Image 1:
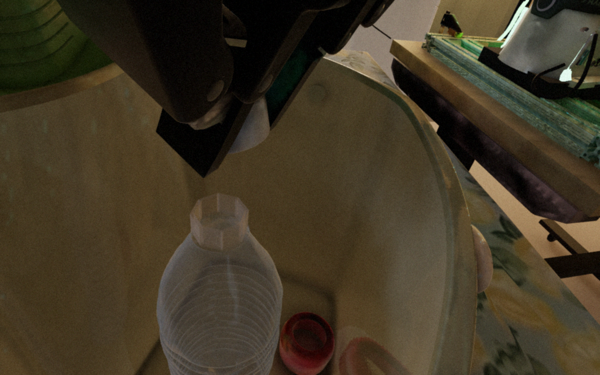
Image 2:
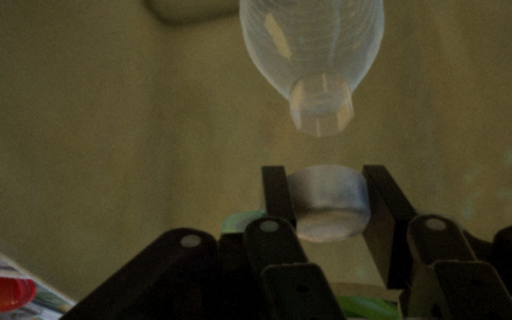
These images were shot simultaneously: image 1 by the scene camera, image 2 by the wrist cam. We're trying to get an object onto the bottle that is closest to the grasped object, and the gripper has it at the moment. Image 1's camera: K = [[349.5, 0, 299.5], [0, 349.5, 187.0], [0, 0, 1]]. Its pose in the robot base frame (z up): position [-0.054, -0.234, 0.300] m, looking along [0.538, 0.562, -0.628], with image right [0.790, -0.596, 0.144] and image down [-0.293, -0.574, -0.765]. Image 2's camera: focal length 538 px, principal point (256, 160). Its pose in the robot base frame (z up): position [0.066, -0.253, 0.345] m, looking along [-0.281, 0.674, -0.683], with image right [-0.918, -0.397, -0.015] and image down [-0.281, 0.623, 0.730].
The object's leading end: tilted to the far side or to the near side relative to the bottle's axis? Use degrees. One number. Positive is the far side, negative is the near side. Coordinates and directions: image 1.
-6.2
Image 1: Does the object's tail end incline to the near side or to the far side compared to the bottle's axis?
Far side
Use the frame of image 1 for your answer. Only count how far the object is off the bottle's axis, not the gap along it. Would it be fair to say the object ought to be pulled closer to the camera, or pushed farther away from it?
pulled
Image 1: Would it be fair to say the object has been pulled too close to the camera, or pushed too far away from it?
pushed
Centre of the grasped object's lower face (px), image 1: (229, 136)
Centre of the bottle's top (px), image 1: (219, 211)
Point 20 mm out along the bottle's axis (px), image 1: (219, 172)
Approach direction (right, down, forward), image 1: [-0.14, 0.76, 0.63]
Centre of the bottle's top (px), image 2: (322, 115)
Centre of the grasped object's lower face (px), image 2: (322, 185)
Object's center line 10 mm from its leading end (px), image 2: (325, 214)
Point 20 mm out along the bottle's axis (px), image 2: (326, 154)
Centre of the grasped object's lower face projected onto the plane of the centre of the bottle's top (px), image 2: (315, 111)
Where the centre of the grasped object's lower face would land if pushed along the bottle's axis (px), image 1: (227, 210)
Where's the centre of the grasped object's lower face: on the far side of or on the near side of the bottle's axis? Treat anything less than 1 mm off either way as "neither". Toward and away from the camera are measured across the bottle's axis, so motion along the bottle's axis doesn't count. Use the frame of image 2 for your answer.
Near side
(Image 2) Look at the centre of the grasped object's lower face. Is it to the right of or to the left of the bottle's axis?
Left
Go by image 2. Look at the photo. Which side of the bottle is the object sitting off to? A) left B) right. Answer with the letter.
A
